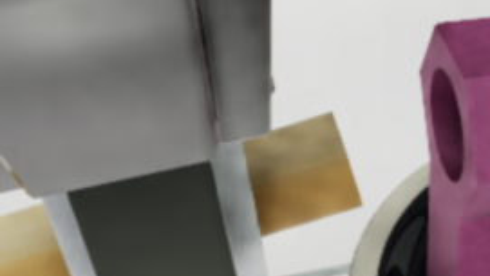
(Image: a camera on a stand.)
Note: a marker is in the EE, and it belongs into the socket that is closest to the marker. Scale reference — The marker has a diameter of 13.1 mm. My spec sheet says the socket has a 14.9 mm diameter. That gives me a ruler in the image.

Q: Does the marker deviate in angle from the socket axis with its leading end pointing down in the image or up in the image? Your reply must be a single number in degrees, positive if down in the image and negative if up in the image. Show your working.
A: Leading end at [347, 158]
30 mm back along its center line: [109, 233]
If it were straight, that would be at [97, 196]
The difference has a component of 39.1 px down in the image
At about 8.12 px/mm, that's 39.1 / 8.12 = 4.8 mm
Its rear end leans asin(4.8 / 30) = 9° that way, so its leading end points up in the image
Answer: -9
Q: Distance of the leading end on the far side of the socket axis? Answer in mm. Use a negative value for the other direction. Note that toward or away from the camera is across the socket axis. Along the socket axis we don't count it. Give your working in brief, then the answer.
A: Leading end at [347, 158], socket at [446, 125]
Gap along the axis ≈ 11.5 mm
Pushed straight in, it lands at [433, 145]
Its miss has a component of 16.2 px farther from the camera
Scale that way ≈ 1.86 px/mm
Offset = 16.2 / 1.86 = 8.7 mm
Answer: 8.7
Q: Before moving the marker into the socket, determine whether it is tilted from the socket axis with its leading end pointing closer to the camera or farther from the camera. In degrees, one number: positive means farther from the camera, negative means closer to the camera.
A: -9
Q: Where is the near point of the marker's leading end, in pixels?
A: [348, 160]
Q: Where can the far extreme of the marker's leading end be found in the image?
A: [345, 157]
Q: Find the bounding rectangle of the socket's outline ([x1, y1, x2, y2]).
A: [430, 67, 463, 182]
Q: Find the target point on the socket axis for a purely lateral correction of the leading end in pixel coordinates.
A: [356, 138]
